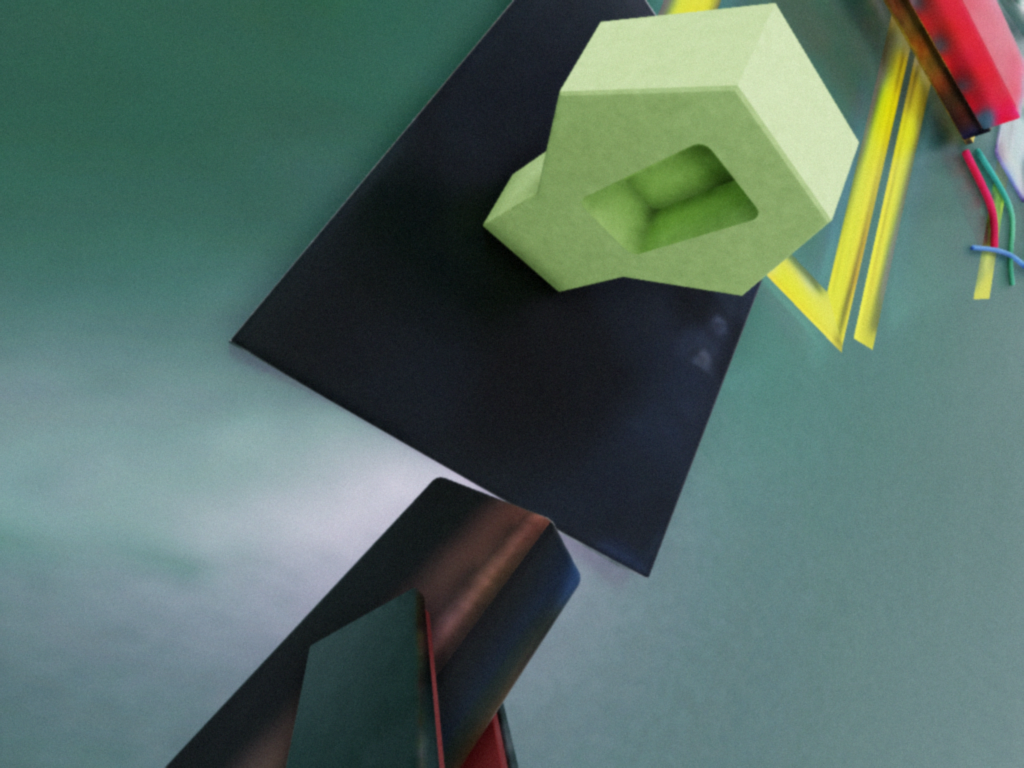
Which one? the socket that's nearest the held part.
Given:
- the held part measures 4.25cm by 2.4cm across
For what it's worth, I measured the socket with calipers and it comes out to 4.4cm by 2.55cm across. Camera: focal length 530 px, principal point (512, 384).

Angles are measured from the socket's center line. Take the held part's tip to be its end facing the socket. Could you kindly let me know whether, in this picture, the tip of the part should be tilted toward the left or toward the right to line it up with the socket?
The tip should be tilted toward the left.
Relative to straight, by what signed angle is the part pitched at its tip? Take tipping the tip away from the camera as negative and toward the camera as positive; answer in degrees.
-16.3°
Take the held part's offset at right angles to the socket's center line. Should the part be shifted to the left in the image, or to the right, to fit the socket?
It should be shifted to the right.
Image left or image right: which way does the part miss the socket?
Image left
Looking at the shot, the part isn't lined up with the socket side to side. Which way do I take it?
Right
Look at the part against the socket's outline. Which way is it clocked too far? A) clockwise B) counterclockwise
A
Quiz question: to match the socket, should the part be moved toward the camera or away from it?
Toward it
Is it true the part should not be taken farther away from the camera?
Yes
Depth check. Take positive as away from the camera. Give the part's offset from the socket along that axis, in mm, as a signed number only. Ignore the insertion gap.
+21.4
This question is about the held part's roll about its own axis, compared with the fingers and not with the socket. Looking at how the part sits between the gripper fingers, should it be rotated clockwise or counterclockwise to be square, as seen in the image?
Counterclockwise
